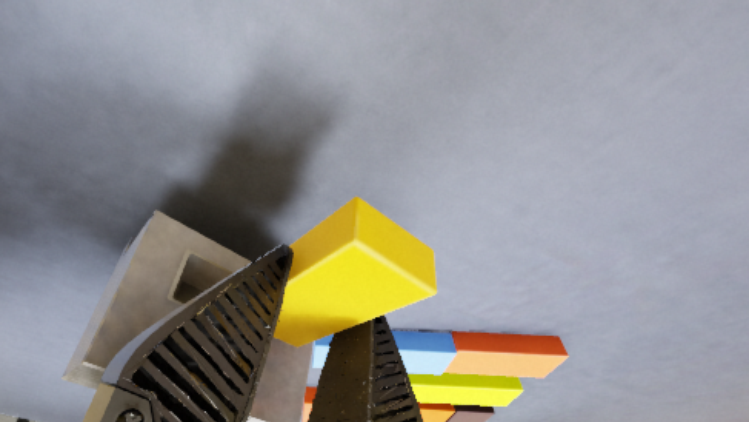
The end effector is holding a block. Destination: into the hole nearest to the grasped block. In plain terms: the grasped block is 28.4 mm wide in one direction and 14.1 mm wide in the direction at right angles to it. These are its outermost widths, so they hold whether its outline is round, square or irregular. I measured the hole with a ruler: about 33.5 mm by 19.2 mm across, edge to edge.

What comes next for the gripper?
Tilt the block's tail end 3.8 degrees down in the image, pivoting on its leading end. Move the block 14.6 mm up in the image and 5.3 mm towards the camera. Then guide it straight in.
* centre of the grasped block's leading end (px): [268, 316]
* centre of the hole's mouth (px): [222, 294]
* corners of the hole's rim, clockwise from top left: [190, 252], [264, 290], [252, 334], [171, 298]
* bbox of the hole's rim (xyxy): [171, 252, 264, 334]
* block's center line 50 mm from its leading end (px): [375, 258]
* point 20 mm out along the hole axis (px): [249, 278]
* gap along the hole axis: 13.2 mm
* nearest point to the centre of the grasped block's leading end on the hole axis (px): [239, 283]
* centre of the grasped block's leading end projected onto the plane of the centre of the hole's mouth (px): [249, 323]
